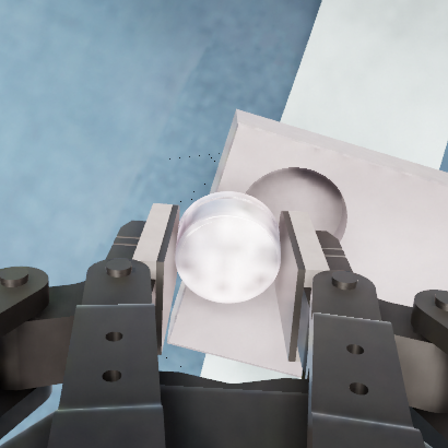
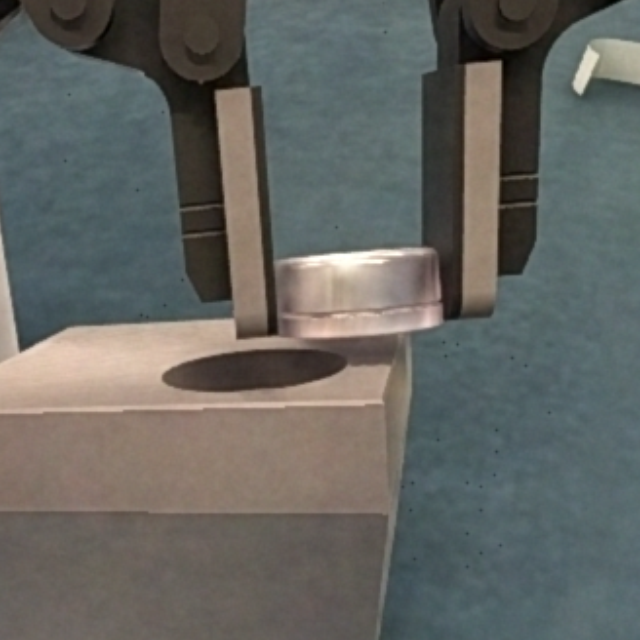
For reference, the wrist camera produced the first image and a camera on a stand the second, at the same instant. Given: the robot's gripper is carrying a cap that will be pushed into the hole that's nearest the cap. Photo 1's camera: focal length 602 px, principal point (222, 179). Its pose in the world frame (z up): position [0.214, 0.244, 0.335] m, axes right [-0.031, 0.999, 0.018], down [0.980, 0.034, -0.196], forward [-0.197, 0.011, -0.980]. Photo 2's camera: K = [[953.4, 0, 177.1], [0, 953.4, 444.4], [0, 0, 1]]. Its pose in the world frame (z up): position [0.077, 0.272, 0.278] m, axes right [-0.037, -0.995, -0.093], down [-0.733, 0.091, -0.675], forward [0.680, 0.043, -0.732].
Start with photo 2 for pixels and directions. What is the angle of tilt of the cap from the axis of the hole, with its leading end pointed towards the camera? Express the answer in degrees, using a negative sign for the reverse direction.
+5.7

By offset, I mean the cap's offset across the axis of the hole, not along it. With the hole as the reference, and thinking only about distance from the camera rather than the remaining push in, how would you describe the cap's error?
Further from the camera than the target

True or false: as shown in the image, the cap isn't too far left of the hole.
True

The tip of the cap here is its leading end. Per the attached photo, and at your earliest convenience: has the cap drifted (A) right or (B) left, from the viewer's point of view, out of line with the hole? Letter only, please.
A

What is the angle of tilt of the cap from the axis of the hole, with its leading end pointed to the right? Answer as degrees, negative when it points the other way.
-0.1
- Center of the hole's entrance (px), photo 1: (292, 219)
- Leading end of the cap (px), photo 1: (228, 237)
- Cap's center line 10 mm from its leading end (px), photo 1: (227, 257)
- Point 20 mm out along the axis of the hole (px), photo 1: (300, 251)
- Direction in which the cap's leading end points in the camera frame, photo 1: [0.02, -0.42, 0.91]
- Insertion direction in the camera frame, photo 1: [0.00, -0.32, 0.95]
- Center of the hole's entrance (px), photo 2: (253, 368)
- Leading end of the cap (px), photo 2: (355, 328)
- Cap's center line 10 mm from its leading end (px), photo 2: (352, 267)
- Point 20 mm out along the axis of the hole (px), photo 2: (243, 244)
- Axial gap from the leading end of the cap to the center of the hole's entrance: 4.2 mm
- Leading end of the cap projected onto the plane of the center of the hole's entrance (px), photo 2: (356, 353)
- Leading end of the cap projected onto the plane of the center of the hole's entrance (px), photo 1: (228, 231)
